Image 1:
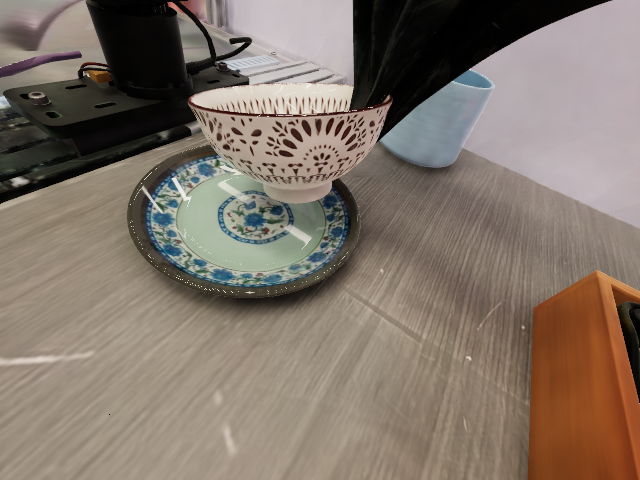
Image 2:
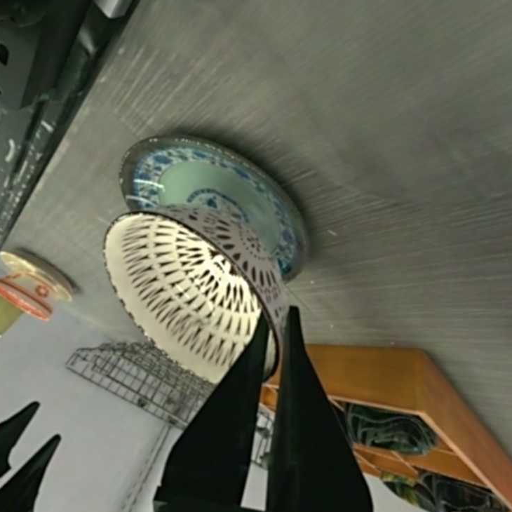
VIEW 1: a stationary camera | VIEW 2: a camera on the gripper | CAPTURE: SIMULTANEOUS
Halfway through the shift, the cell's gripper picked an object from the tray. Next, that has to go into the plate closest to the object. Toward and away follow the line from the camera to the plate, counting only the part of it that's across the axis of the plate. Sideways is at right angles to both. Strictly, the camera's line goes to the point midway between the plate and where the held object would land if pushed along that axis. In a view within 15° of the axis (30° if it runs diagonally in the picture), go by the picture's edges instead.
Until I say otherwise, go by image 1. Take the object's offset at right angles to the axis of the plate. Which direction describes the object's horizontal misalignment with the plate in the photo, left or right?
Right
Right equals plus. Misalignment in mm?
29 mm
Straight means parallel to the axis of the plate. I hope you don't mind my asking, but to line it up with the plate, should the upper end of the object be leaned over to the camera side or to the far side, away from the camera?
Camera side
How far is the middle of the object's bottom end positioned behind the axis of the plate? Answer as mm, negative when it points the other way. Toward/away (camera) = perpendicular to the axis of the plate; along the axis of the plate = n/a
8
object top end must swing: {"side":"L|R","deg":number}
{"side":"R","deg":10}
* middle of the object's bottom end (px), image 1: (298, 188)
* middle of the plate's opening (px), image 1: (256, 199)
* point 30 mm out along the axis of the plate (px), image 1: (256, 162)
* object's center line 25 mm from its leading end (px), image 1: (296, 154)
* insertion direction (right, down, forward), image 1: [-0.19, 0.65, 0.73]
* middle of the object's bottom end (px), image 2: (239, 246)
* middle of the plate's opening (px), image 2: (208, 228)
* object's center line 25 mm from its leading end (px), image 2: (219, 268)
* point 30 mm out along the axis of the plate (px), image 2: (186, 260)
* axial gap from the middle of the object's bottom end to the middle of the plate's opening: 8 mm
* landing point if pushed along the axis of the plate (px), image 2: (244, 238)
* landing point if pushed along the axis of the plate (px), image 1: (296, 196)
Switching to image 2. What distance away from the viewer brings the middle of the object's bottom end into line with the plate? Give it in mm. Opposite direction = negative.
13
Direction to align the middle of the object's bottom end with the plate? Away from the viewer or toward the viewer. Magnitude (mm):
away, 13 mm
